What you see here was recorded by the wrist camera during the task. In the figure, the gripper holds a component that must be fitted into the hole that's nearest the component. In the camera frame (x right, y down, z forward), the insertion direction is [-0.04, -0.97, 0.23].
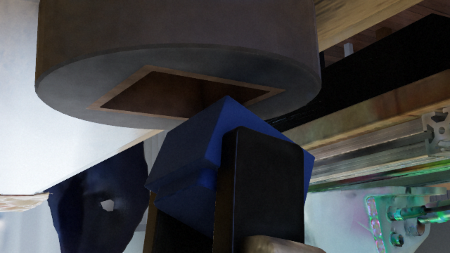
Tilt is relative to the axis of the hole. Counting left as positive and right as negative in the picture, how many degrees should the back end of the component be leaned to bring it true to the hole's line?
-19°
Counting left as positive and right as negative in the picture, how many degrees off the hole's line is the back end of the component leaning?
19°
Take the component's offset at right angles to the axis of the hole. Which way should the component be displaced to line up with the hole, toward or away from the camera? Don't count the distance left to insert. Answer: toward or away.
toward
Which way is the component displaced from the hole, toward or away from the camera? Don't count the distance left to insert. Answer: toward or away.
away
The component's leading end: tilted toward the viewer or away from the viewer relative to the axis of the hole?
away
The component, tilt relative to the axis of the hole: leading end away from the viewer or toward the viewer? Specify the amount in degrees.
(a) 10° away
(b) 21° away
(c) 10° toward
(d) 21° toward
b
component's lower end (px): (238, 144)
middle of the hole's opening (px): (182, 99)
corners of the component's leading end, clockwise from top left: (166, 132), (227, 94), (316, 157), (246, 182)
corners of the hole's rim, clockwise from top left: (98, 107), (152, 70), (271, 91), (202, 120)
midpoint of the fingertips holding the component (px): (224, 157)
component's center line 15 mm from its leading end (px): (223, 189)
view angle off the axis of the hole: 74°
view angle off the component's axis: 59°
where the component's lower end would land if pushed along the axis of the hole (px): (236, 111)
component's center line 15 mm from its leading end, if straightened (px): (240, 196)
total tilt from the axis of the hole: 28°
